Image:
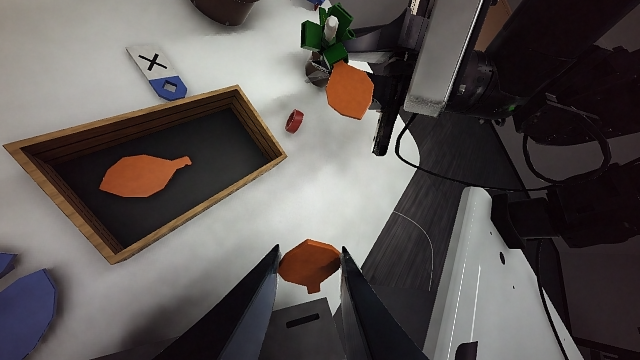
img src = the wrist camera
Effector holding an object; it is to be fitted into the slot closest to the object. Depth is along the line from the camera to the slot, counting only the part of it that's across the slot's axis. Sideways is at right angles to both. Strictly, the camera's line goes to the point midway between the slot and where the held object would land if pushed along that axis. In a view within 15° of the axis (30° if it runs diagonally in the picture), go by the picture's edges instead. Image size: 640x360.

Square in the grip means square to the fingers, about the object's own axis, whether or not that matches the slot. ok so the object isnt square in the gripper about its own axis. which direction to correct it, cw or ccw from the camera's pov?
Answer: cw
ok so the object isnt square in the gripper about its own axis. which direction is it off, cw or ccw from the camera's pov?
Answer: ccw
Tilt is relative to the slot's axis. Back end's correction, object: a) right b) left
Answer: a
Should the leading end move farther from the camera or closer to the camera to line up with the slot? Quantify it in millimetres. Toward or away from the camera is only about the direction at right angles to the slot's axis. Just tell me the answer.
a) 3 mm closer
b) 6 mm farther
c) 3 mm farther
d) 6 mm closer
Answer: d
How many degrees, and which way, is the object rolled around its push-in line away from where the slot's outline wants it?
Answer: 7° clockwise.
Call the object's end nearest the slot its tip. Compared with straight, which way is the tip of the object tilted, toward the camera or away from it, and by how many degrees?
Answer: Away from the camera, 12°
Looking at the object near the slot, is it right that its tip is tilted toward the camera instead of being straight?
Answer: No
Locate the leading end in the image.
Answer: x=314, y=290
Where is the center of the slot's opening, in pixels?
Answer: x=303, y=320
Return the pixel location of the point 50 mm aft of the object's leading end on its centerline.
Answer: x=308, y=250
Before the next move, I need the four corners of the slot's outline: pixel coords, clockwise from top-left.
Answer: x=285, y=322, x=318, y=312, x=319, y=318, x=286, y=328
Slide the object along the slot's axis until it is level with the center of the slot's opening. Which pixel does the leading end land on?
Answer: x=305, y=310
